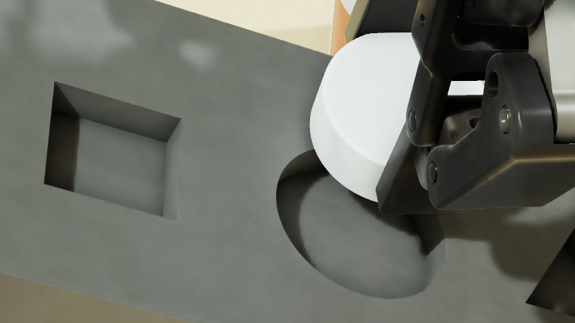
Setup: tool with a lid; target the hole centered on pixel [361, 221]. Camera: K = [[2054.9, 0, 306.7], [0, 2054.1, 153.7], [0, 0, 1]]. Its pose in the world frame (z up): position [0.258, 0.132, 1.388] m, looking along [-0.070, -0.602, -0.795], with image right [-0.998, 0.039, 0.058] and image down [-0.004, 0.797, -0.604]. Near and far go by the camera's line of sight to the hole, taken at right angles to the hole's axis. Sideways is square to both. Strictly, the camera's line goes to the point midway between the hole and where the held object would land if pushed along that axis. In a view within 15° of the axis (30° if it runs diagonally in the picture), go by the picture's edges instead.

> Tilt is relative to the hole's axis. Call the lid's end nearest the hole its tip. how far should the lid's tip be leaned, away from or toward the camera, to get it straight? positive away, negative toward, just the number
-14°
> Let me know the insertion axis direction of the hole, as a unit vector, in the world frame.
[0.36, 0.06, -0.93]
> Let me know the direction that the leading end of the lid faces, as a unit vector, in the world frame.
[0.13, -0.08, -0.99]
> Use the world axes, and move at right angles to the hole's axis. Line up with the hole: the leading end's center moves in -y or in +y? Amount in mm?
25.4 mm +y
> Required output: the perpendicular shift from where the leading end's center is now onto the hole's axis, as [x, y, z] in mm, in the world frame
[6.5, 25.4, 4.2]
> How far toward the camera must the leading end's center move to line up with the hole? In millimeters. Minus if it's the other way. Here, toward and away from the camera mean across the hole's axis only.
25.6
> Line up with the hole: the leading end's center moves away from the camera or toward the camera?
toward
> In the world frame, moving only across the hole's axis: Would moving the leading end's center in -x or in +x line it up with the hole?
+x
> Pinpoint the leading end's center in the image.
(392, 134)
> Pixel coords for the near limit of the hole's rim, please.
(323, 275)
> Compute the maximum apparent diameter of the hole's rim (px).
188
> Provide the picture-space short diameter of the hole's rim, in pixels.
128
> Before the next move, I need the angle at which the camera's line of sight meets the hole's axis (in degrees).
47
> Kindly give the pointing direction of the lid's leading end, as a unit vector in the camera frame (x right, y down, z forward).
[-0.19, 0.54, 0.82]
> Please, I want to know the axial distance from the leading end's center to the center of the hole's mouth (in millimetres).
7.6
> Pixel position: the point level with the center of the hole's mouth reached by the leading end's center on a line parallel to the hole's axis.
(379, 152)
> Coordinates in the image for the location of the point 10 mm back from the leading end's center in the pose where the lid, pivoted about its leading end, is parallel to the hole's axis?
(409, 110)
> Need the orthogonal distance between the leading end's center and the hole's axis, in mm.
26.5
